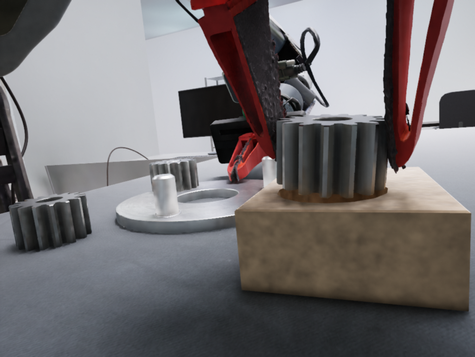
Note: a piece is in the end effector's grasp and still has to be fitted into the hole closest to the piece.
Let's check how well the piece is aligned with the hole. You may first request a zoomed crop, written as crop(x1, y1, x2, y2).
crop(230, 50, 410, 230)
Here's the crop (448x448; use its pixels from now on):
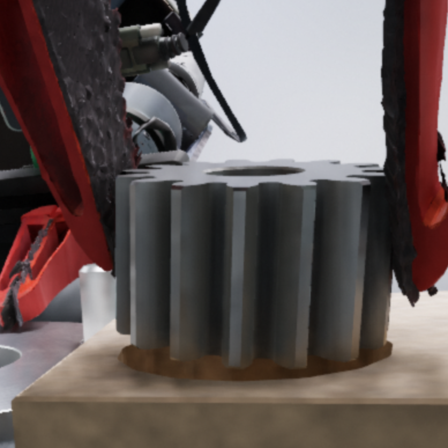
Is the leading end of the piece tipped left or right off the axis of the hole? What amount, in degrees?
Left, 4 degrees
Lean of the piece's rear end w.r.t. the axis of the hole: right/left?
Right
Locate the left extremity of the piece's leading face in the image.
(116, 324)
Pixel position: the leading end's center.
(246, 328)
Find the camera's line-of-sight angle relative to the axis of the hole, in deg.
78 degrees
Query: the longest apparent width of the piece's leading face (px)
271 px
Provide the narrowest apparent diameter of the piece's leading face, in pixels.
73 px
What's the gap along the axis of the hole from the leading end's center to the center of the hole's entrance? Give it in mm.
3.9 mm
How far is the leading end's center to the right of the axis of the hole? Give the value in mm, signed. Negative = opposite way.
-0.3
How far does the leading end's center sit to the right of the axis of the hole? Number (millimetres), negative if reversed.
-0.3
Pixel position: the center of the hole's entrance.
(249, 348)
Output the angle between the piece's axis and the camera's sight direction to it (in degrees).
74 degrees
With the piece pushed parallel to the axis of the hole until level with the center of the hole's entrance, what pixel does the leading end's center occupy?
(247, 351)
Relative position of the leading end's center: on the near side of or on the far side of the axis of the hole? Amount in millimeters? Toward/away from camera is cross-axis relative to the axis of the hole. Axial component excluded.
Near side, 2.3 mm
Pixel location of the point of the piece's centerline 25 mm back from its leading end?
(252, 172)
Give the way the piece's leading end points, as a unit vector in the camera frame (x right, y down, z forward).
[0.04, 0.96, 0.27]
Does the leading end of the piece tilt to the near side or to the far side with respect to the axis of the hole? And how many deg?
Far side, 5 degrees
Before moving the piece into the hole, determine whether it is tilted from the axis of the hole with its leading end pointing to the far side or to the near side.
Far side
